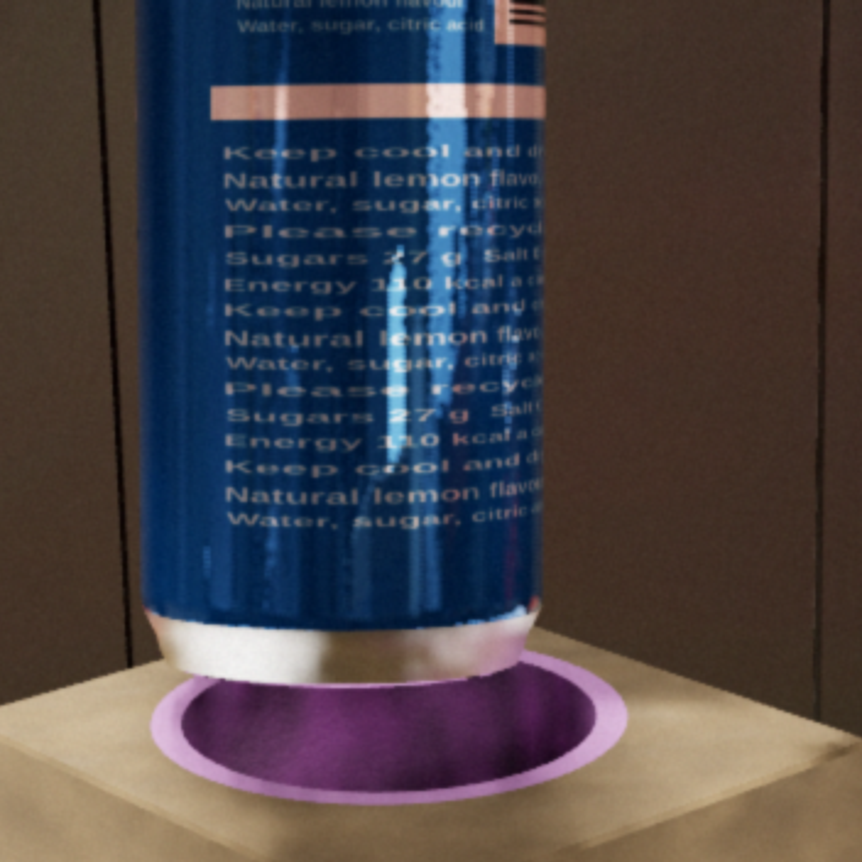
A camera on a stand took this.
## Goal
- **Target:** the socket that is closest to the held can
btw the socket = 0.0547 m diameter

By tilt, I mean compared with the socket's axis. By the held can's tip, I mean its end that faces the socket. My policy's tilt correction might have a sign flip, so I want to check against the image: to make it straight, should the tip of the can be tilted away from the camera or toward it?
The tip should be tilted away from the camera.

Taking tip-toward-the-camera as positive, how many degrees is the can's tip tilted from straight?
11 degrees

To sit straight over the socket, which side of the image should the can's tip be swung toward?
Right

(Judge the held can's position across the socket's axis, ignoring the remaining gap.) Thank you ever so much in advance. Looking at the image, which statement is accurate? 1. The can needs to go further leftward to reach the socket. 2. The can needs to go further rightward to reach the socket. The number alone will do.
2

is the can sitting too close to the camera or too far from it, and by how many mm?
too close to the camera, 3.5 mm

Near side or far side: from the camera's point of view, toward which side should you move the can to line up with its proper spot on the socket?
Far side

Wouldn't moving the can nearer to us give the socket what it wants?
No
